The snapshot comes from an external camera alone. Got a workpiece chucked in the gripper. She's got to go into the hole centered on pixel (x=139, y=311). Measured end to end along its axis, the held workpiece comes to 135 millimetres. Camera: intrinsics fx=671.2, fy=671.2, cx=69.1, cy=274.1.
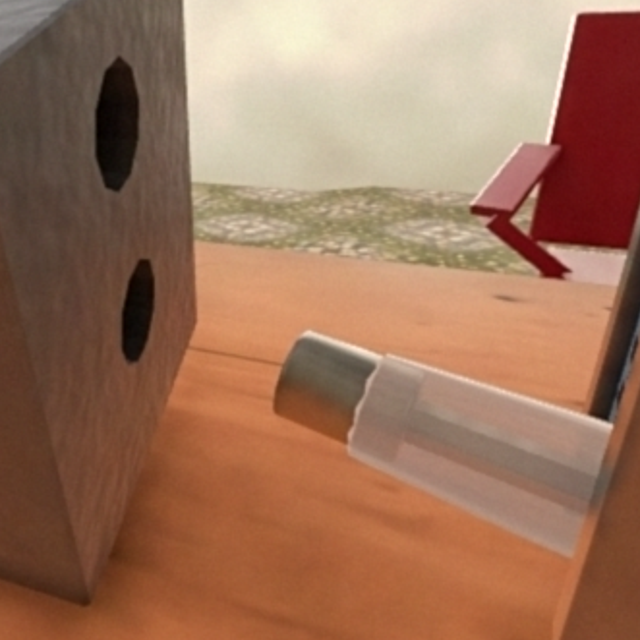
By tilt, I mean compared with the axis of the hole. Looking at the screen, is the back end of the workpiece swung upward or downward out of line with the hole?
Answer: downward
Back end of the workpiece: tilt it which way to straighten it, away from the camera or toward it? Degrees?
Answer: Away from the camera, 9°
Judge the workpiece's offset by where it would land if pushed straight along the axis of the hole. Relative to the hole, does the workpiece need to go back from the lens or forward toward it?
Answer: Back from the lens, 9.1 mm.
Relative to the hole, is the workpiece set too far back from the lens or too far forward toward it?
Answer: Too far forward toward the lens, 9.1 mm.
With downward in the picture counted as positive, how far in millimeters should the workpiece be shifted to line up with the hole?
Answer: -4.0 mm
